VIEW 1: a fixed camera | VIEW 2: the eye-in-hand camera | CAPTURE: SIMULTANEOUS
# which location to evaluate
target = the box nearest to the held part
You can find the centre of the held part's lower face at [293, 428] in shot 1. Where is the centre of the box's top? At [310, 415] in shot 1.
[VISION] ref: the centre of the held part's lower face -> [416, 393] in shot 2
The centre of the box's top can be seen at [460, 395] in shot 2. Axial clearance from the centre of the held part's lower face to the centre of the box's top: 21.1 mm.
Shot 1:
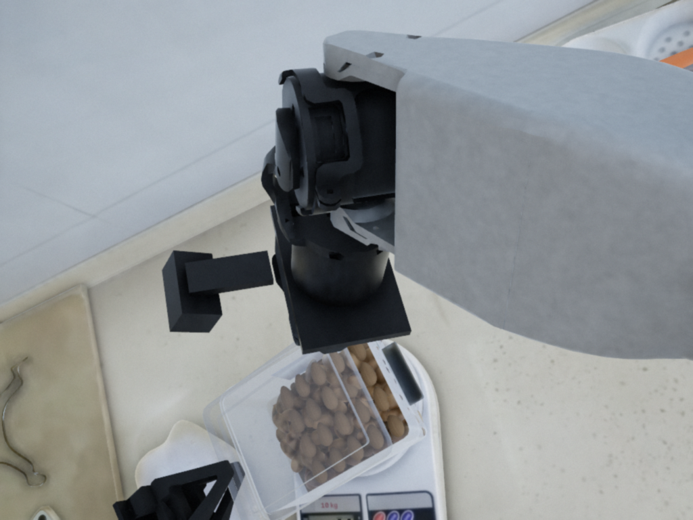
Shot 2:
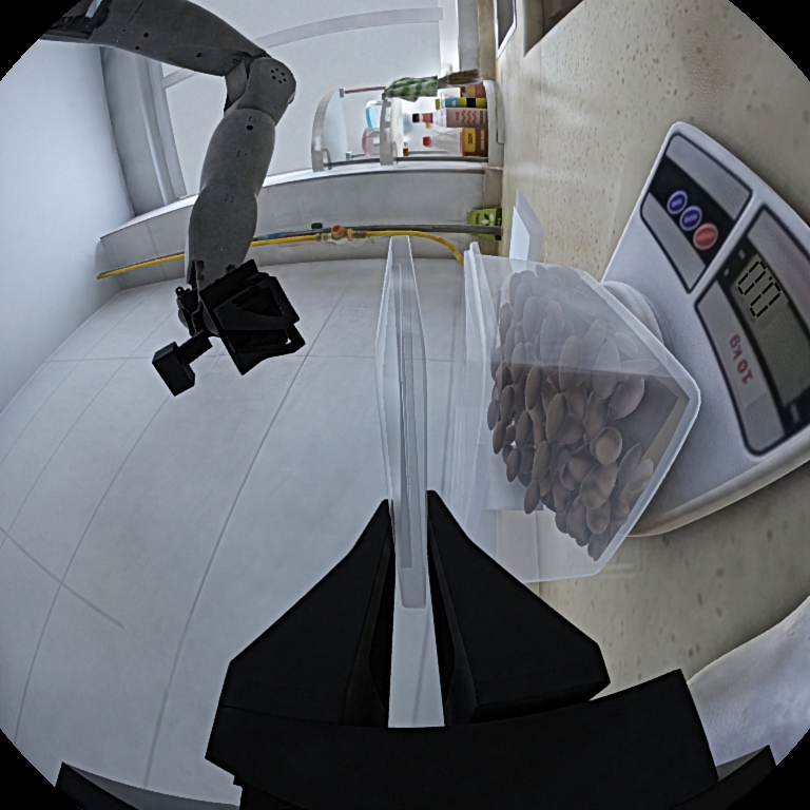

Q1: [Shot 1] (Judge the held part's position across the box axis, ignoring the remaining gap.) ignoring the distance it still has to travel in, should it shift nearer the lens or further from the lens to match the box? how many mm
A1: nearer the lens, 5.7 mm
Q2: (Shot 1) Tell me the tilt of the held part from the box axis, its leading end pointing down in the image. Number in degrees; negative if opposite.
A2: -4
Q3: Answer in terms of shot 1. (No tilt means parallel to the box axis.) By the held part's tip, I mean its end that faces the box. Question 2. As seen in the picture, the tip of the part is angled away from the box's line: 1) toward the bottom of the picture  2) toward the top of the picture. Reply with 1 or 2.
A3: 2
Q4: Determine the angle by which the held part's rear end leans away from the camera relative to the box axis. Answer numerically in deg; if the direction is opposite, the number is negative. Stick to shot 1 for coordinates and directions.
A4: 8
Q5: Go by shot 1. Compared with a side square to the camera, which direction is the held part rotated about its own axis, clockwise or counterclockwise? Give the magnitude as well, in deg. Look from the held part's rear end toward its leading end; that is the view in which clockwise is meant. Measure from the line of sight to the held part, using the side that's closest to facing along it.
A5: 25° counterclockwise
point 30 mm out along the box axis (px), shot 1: [296, 413]
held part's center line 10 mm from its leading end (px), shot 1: [286, 429]
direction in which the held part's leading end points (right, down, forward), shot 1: [0.52, 0.16, 0.84]
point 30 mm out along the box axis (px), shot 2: [402, 392]
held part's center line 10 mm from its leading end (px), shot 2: [395, 394]
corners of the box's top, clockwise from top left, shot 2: [465, 246], [471, 373], [443, 596], [457, 402]
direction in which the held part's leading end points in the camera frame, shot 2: [1.00, -0.04, -0.01]
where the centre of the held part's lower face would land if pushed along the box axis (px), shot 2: [461, 395]
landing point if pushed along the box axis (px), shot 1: [304, 429]
